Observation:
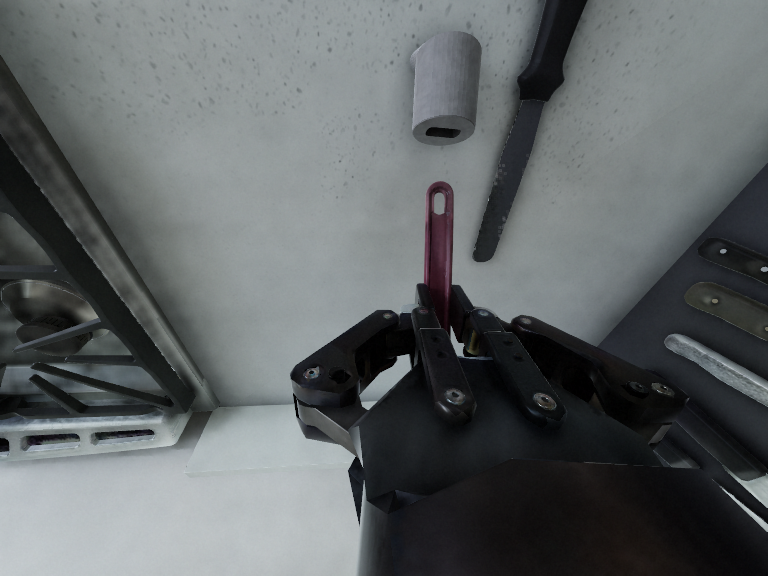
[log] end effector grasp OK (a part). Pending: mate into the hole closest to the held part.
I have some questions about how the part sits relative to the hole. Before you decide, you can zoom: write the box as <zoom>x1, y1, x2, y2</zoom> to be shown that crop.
<zoom>370, 120, 540, 290</zoom>
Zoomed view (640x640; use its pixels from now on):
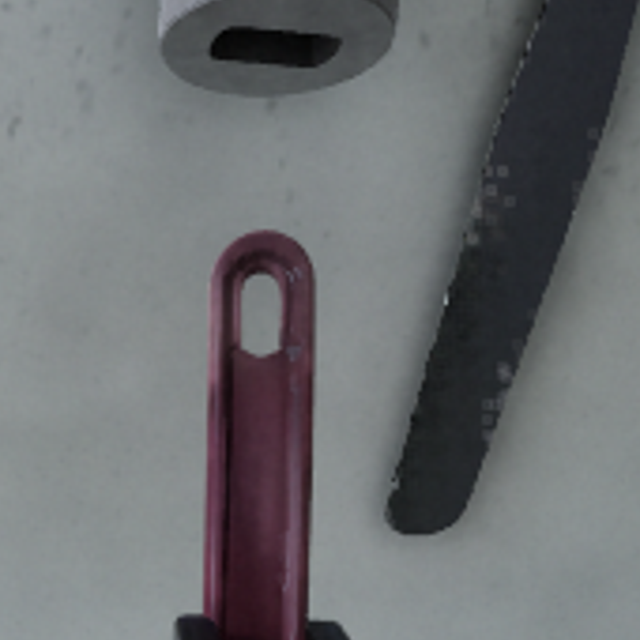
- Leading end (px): (261, 236)
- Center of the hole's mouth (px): (274, 48)
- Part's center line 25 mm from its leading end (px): (260, 360)
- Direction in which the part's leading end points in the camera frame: [0.04, -0.99, 0.15]
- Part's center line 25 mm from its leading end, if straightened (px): (252, 371)
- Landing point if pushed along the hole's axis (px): (274, 47)
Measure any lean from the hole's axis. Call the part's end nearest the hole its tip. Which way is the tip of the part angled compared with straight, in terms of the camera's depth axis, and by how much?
Away from the camera, 16°
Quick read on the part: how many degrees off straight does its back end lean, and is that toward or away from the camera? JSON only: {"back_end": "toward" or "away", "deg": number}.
{"back_end": "toward", "deg": 16}
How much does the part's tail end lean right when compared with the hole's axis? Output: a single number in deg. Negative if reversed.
+3
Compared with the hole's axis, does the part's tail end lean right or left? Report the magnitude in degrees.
3° right
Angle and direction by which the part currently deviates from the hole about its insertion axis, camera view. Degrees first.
13° counterclockwise
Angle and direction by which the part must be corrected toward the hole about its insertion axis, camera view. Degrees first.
13° clockwise
